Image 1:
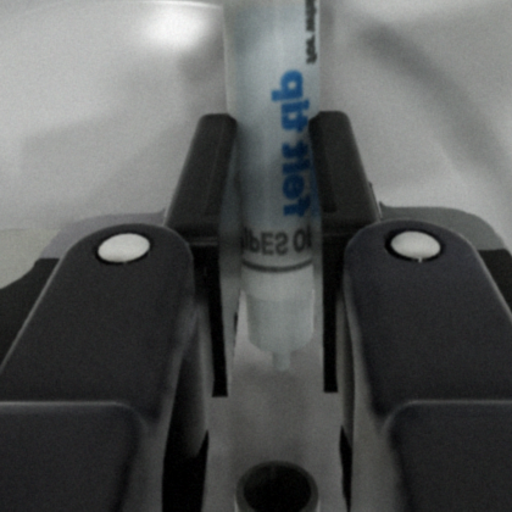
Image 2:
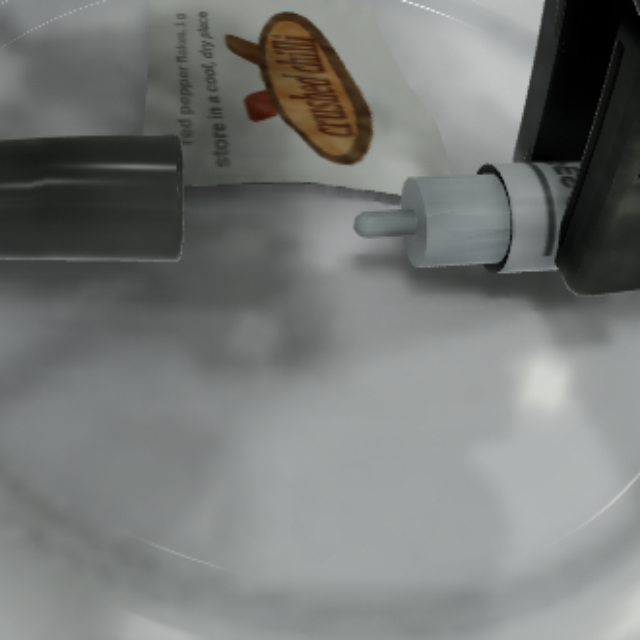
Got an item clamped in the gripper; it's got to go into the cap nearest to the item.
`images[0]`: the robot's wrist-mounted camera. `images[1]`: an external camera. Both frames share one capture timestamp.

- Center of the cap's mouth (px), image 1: [277, 489]
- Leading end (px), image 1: [280, 369]
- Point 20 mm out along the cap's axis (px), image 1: [277, 388]
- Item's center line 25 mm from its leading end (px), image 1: [277, 242]
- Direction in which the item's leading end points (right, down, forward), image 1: [0.03, 0.95, 0.31]
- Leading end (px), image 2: [353, 226]
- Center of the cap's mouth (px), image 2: [180, 197]
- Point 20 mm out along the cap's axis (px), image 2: [345, 201]
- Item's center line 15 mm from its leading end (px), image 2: [465, 219]
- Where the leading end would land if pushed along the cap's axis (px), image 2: [179, 222]
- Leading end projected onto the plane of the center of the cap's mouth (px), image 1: [280, 475]
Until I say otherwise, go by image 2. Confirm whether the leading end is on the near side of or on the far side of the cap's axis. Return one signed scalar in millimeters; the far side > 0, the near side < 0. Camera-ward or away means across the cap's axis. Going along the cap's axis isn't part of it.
+1.9
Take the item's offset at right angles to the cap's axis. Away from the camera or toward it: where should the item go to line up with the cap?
Toward it
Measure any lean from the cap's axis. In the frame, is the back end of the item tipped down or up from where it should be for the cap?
up
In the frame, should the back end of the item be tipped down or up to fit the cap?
down
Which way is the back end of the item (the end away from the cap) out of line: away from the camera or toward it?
Toward it
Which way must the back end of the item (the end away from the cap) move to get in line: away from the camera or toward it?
Away from the camera
